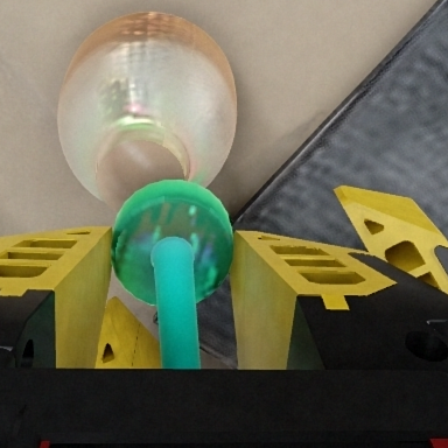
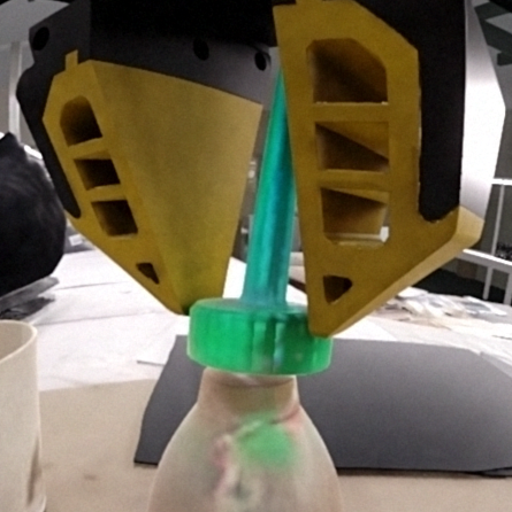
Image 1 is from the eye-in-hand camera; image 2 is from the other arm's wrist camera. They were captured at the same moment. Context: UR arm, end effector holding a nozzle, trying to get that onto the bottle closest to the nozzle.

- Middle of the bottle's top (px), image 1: (141, 180)
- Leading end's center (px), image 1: (172, 233)
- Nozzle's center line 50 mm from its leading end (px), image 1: (172, 351)
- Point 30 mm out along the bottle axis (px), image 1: (135, 237)
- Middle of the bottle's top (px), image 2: (249, 372)
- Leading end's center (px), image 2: (258, 358)
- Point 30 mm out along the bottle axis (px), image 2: (253, 258)
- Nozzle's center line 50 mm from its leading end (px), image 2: (276, 140)
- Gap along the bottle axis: 8.6 mm
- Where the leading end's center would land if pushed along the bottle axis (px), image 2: (256, 393)
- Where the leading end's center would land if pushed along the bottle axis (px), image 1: (172, 218)

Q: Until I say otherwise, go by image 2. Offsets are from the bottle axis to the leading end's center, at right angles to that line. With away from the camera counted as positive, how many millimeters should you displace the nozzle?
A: 14.7 mm

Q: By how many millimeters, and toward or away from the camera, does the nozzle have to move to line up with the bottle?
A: 14.7 mm away from the camera.

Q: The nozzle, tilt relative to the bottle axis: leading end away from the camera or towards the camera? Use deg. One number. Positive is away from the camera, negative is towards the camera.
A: -5

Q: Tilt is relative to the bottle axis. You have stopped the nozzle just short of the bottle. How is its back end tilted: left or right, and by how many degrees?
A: Right, 2°

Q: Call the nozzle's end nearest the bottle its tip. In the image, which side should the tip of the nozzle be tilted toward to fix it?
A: Right

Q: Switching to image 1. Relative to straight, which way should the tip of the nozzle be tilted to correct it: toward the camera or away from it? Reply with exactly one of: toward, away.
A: toward

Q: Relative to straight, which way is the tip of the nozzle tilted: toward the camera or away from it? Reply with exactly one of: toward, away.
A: away

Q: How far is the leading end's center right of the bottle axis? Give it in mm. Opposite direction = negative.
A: 9.2

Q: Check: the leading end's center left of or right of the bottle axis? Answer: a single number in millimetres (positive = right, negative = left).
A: 9.2
